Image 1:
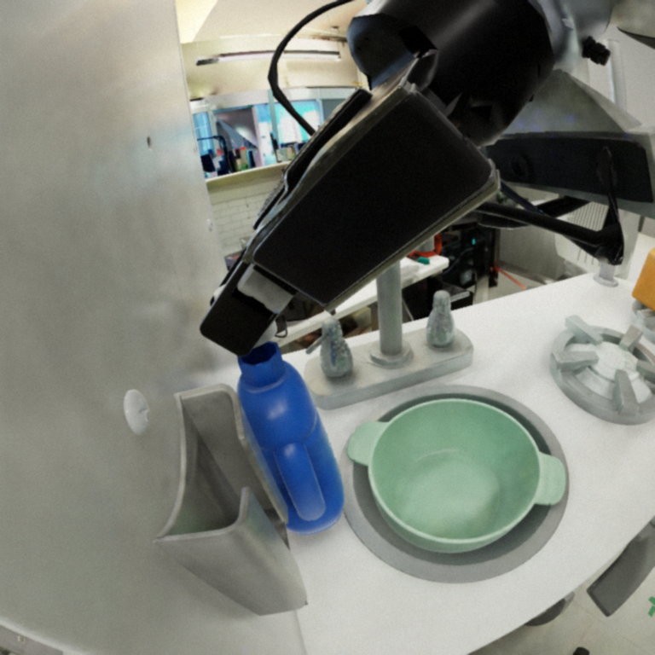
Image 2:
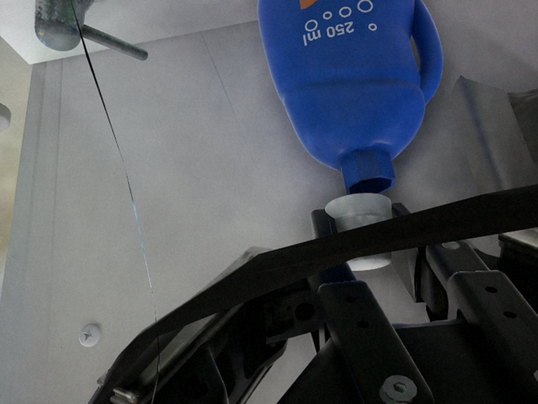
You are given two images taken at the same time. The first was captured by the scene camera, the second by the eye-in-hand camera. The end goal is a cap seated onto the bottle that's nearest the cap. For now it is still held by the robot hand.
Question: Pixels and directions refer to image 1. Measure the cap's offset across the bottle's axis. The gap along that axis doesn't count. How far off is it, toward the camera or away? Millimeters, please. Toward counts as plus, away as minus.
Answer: -6 mm
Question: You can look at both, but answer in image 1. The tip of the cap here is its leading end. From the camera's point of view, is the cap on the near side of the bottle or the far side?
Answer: The far side.
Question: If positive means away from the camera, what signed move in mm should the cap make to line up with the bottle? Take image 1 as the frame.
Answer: -6 mm
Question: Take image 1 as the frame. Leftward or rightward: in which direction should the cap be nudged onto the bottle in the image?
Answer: Rightward
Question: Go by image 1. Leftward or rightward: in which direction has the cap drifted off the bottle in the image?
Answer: Leftward
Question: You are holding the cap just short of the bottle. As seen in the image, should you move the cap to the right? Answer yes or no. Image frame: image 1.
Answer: Yes
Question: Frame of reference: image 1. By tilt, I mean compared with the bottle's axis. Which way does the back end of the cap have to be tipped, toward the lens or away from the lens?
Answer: Toward the lens
